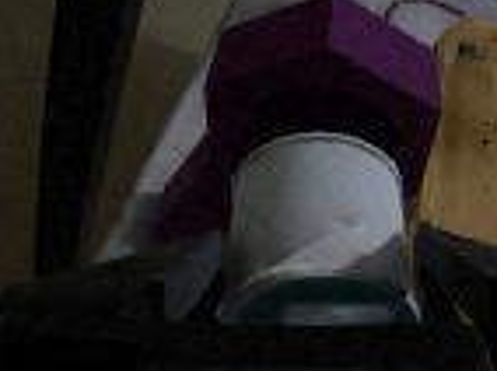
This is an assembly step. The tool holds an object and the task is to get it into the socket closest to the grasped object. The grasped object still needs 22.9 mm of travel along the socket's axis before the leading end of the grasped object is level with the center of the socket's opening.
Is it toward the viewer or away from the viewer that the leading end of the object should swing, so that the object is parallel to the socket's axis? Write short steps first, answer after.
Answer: Leading end at (316, 194)
30 mm back along its center line: (317, 279)
If it were straight, that would be at (305, 284)
The difference has a component of 5.5 px toward the viewer
At about 1.89 px/mm, that's 5.5 / 1.89 = 2.9 mm
Its back end leans asin(2.9 / 30) = 6° that way, so its leading end points away from the viewer
Answer: Toward

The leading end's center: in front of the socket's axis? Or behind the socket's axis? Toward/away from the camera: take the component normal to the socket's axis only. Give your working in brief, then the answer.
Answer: Leading end at (316, 194), socket at (317, 146)
Gap along the axis ≈ 22.9 mm
Pushed straight in, it lands at (323, 136)
Its miss has a component of 11.3 px toward the viewer
Scale that way ≈ 2.13 px/mm
Offset = 11.3 / 2.13 = 5.3 mm
Answer: In front

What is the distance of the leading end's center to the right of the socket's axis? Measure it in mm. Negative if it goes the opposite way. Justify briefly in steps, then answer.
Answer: Leading end at (316, 194), socket at (317, 146)
Gap along the axis ≈ 22.9 mm
Pushed straight in, it lands at (323, 136)
Its miss has a component of 4.4 px to the right
Scale that way ≈ 3.2 px/mm
Offset = 4.4 / 3.2 = 1.4 mm
Answer: 1.4

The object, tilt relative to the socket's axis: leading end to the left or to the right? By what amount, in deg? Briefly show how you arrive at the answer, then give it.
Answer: Leading end at (316, 194)
30 mm back along its center line: (317, 279)
If it were straight, that would be at (305, 284)
The difference has a component of 11.0 px to the right
At about 3.91 px/mm, that's 11.0 / 3.91 = 2.8 mm
Its back end leans asin(2.8 / 30) = 5° that way, so its leading end points to the left
Answer: Left, 5 deg
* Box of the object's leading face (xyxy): [231, 131, 401, 246]
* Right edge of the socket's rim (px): (400, 155)
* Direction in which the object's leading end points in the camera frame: [0.04, -0.55, 0.83]
